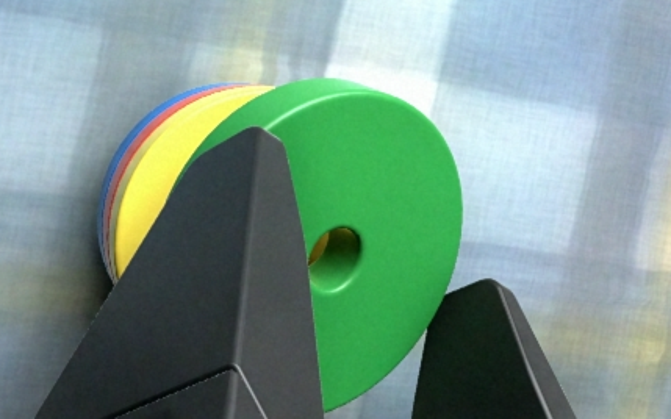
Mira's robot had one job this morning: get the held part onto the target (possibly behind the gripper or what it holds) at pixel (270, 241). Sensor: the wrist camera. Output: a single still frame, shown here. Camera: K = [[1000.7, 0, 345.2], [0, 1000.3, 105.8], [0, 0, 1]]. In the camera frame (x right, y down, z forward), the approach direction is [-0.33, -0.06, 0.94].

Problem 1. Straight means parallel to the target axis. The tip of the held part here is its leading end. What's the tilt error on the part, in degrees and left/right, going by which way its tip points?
18° left

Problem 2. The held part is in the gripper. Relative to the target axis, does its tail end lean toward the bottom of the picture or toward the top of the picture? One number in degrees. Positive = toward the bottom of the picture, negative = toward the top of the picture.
11

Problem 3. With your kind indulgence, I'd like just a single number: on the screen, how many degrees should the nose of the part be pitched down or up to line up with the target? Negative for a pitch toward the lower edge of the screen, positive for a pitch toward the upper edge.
-11°

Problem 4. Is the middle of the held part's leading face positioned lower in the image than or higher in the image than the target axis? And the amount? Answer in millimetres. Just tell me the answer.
2.5 mm higher

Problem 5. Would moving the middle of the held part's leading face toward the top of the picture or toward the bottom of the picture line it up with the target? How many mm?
2.5 mm down

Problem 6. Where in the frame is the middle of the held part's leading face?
(301, 238)

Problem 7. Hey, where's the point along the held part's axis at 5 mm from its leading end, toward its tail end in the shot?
(323, 252)

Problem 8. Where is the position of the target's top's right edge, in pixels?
(412, 231)

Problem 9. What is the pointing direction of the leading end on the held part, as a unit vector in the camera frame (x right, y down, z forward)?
[-0.59, -0.24, 0.77]

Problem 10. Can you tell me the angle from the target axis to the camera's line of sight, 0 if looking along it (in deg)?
18

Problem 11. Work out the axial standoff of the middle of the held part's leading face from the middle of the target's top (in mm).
12.2

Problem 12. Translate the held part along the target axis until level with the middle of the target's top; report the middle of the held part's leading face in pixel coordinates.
(276, 223)
